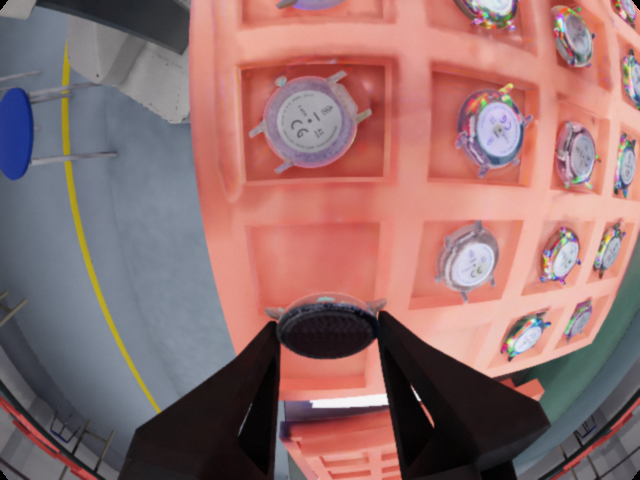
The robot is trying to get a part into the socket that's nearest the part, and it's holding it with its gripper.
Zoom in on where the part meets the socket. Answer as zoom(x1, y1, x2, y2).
zoom(250, 150, 540, 440)
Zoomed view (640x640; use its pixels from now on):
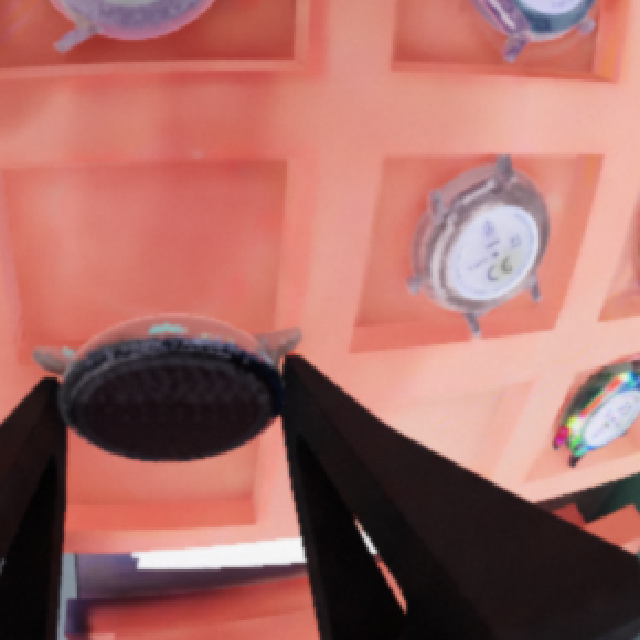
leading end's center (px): [170, 369]
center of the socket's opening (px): [146, 272]
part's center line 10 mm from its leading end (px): [171, 411]
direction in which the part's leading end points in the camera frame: [-0.01, -0.60, 0.80]
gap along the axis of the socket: 26.7 mm
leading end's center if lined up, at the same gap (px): [145, 343]
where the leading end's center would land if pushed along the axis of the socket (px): [167, 296]
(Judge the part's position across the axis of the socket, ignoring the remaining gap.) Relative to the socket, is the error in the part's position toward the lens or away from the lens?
Away from the lens
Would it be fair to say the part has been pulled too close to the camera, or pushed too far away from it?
pushed
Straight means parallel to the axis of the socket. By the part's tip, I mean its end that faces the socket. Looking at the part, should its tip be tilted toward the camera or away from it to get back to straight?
away
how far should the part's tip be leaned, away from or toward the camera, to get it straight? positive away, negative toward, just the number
+14°
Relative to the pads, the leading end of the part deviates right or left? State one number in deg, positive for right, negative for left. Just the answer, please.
1
